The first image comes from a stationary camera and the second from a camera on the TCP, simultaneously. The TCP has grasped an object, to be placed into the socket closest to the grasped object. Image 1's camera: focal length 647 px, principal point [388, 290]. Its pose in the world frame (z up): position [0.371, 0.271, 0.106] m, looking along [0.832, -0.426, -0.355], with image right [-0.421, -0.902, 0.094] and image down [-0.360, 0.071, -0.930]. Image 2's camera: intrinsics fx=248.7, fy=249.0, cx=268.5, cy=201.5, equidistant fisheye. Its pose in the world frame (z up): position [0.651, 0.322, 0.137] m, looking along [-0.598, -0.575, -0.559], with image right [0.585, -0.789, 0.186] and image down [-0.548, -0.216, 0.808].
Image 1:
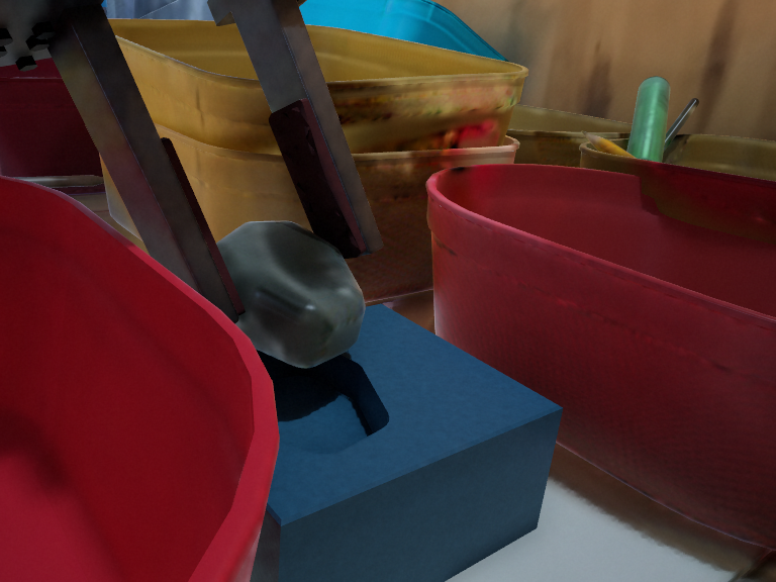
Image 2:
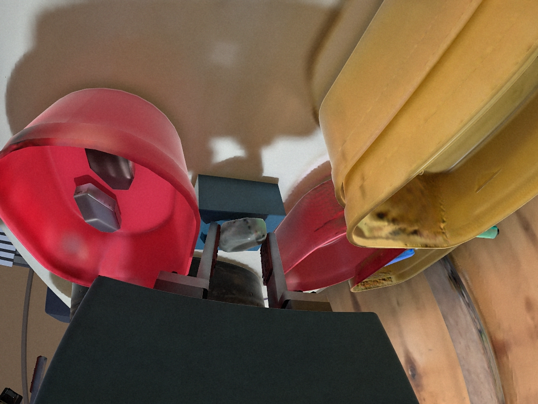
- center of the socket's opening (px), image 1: [304, 388]
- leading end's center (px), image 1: [283, 316]
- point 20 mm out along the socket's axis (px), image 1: [309, 304]
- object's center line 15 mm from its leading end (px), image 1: [294, 264]
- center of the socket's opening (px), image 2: [221, 233]
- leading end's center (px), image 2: [239, 225]
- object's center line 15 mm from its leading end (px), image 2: [241, 244]
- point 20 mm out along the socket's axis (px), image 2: [223, 254]
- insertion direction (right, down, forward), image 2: [-0.19, -0.81, 0.56]
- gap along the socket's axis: 6.1 mm
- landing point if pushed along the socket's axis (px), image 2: [238, 219]
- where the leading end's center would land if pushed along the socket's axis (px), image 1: [283, 338]
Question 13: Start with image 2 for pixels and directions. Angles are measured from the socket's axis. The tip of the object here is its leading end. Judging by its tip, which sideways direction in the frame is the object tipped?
Right
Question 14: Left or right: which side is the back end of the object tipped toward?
Left
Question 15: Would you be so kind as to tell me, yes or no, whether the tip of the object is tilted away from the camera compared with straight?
No
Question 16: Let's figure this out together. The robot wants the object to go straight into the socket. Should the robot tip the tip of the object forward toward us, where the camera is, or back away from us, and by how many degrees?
Back away from us, 12 degrees.
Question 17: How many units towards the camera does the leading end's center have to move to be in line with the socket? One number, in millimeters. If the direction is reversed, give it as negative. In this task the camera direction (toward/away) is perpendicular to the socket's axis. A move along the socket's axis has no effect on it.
-19.9
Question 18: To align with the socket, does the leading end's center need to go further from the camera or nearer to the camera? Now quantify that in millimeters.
further, 19.9 mm
